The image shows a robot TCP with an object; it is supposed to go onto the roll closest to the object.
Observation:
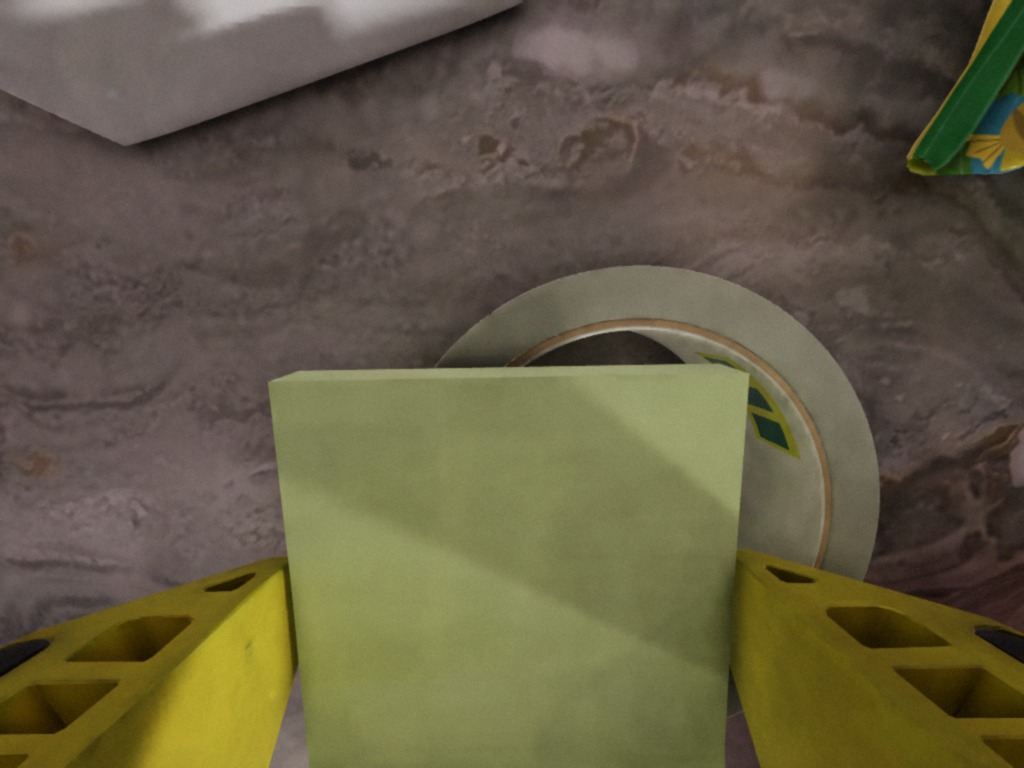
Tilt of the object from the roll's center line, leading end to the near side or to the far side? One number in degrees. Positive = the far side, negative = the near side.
-3

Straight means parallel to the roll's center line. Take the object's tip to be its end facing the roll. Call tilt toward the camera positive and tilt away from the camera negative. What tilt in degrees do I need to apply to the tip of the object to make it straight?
-3°

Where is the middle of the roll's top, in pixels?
(633, 519)

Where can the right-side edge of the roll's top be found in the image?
(879, 450)

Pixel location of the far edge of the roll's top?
(691, 733)

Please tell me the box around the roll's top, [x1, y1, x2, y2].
[385, 265, 882, 741]

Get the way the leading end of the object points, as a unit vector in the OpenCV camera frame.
[0.00, -0.19, 0.98]

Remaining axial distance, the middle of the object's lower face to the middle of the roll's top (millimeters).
3.2 mm

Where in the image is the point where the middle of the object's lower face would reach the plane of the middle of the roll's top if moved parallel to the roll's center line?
(512, 550)
